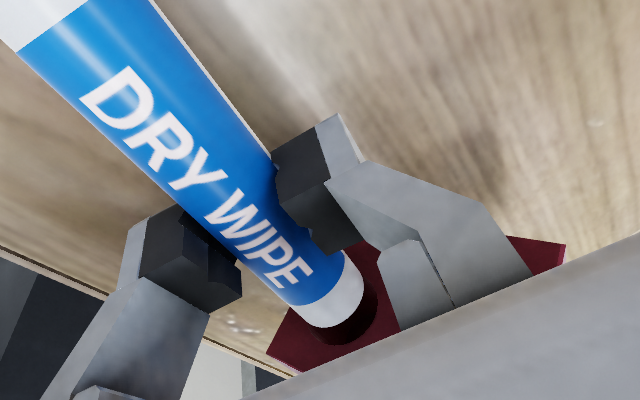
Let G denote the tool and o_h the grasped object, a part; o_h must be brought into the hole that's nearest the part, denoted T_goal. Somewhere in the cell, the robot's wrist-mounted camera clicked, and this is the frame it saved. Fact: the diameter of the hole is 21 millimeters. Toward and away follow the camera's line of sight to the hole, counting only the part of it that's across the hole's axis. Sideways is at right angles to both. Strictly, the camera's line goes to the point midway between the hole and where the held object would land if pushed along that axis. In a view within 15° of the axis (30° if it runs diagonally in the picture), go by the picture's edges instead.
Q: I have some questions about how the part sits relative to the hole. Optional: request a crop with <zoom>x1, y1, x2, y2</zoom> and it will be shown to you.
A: <zoom>200, 110, 490, 400</zoom>
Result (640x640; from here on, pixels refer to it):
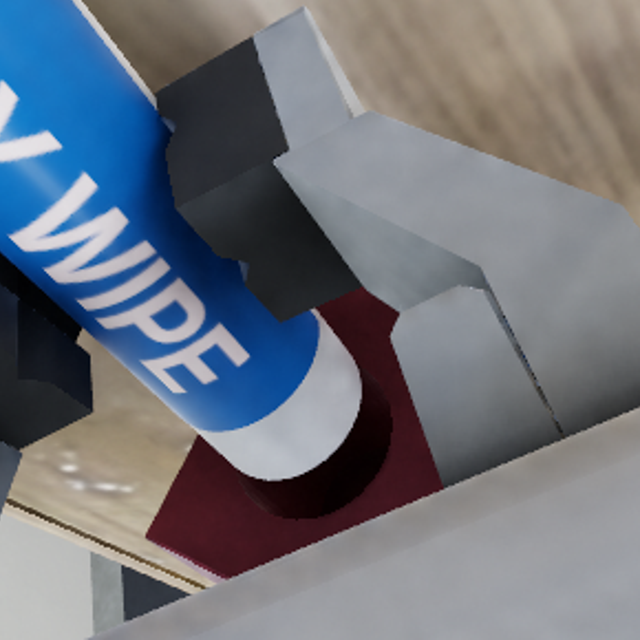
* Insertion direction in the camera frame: [0.43, 0.60, 0.67]
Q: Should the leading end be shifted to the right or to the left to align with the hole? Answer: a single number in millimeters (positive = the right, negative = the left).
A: -0.5
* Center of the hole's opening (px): [310, 433]
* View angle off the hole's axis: 34°
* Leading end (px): [290, 406]
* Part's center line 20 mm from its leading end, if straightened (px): [209, 319]
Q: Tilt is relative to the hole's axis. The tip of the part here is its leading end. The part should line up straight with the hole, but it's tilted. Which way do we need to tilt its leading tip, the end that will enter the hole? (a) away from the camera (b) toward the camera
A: a
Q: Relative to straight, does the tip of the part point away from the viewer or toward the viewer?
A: toward
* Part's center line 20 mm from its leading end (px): [203, 311]
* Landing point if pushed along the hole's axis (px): [312, 430]
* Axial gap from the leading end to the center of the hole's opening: 6.6 mm
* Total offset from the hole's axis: 0.5 mm
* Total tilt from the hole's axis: 4°
